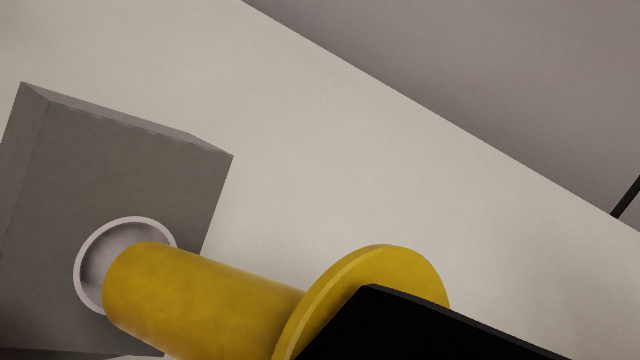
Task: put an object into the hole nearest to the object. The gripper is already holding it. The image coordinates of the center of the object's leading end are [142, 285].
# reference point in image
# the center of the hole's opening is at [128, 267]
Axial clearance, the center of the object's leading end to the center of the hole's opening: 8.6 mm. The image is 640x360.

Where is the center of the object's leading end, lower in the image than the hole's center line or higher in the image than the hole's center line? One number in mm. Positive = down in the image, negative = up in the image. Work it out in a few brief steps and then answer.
Leading end at [142, 285], hole at [128, 267]
Gap along the axis ≈ 8.6 mm
Pushed straight in, it lands at [129, 270]
Its miss has a component of 4.1 px down in the image
Scale that way ≈ 4.02 px/mm
Offset = 4.1 / 4.02 = 1.0 mm
Answer: 1.0
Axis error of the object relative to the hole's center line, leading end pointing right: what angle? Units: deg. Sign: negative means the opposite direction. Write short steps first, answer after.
Leading end at [142, 285]
30 mm back along its center line: [229, 322]
If it were straight, that would be at [202, 350]
The difference has a component of 31.7 px right
At about 5.25 px/mm, that's 31.7 / 5.25 = 6.0 mm
Its rear end leans asin(6.0 / 30) = 12° that way, so its leading end points left
Answer: -12
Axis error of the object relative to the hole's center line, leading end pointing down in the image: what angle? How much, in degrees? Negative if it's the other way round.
6
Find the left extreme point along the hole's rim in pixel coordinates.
[79, 279]
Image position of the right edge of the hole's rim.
[172, 255]
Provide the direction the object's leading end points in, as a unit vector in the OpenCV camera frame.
[-0.72, -0.12, 0.68]
